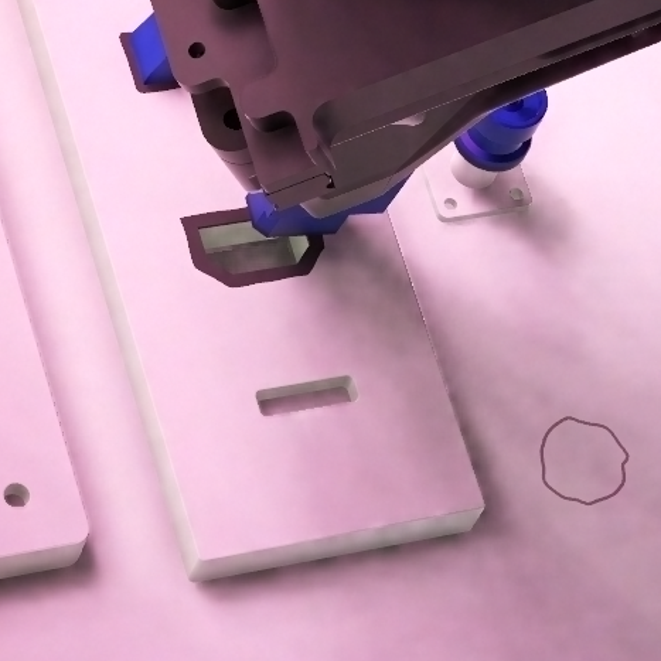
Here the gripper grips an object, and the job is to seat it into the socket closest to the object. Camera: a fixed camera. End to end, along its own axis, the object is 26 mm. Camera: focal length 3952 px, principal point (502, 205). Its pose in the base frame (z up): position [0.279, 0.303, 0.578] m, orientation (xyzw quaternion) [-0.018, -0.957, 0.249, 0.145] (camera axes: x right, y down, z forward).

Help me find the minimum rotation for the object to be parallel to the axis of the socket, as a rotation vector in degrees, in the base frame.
[0, 7, 0]

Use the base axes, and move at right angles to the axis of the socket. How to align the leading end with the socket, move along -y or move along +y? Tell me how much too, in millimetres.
+y, 5 mm

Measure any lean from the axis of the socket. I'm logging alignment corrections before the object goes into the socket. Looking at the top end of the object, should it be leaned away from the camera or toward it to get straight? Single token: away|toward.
toward

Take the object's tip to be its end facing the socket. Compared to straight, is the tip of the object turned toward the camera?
Yes

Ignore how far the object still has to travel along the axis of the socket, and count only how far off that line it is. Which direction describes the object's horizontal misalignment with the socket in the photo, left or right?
Right

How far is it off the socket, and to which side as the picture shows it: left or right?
4 mm to the right

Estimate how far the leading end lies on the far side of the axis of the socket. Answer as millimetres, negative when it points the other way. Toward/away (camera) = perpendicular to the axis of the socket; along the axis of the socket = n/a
+7

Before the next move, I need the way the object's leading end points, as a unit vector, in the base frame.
[0.12, 0.01, -0.99]

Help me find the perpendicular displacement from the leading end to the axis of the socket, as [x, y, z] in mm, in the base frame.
[6.5, 4.6, 0.0]

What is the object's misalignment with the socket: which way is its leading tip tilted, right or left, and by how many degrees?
Left, 6.0 degrees

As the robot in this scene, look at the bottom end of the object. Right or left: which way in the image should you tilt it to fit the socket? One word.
right

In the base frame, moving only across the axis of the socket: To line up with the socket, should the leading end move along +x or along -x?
+x
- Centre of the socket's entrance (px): (256, 244)
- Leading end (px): (295, 215)
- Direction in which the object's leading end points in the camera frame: [-0.38, 0.48, 0.79]
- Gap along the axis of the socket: 2 mm
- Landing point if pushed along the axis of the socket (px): (292, 221)
